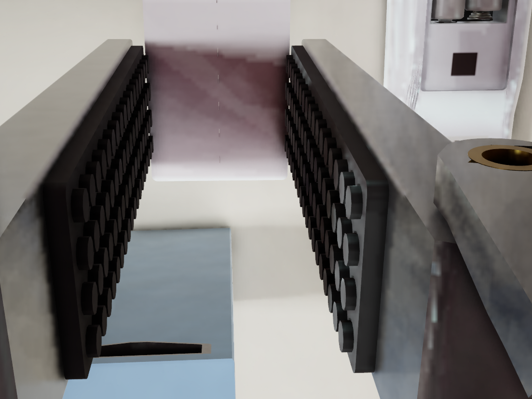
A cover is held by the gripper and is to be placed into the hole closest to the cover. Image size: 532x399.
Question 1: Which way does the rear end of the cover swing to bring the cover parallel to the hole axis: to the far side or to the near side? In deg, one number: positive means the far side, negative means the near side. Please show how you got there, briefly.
If it were straight, the cover would be seen about 76° from end-on
It's seen about 75° from end-on
Its rear end leans 76 - 75 = 1° to the near side, so its leading end points to the far side
Answer: 1

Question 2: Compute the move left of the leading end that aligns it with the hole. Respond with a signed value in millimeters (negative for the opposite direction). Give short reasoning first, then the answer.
Leading end at [220, 179], hole at [136, 348]
Gap along the axis ≈ 39.2 mm
Pushed straight in, it lands at [226, 365]
Its miss has a component of 88.7 px right
Scale that way ≈ 4.79 px/mm
Offset = 88.7 / 4.79 = 18.5 mm
Answer: 18.5

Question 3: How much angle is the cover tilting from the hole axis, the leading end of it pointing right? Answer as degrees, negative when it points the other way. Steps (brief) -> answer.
Leading end at [220, 179]
30 mm back along its center line: [217, 13]
If it were straight, that would be at [214, 13]
The difference has a component of 2.8 px right
At about 5.69 px/mm, that's 2.8 / 5.69 = 0.5 mm
Its rear end leans asin(0.5 / 30) = 1° that way, so its leading end points left
Answer: -1

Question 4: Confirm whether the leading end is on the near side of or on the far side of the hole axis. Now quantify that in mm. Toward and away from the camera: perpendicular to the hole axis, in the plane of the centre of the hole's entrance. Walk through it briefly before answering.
Leading end at [220, 179], hole at [136, 348]
Gap along the axis ≈ 39.2 mm
Pushed straight in, it lands at [226, 365]
Its miss has a component of 23.1 px to the near side
Scale that way ≈ 2.23 px/mm
Offset = 23.1 / 2.23 = 10.4 mm
Answer: 10.4 mm to the near side
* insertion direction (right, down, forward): [0.02, 0.95, 0.31]
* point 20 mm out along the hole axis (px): [130, 261]
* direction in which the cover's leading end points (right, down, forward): [0.00, 0.95, 0.33]
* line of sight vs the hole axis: 63 degrees
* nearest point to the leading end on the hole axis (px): [123, 171]
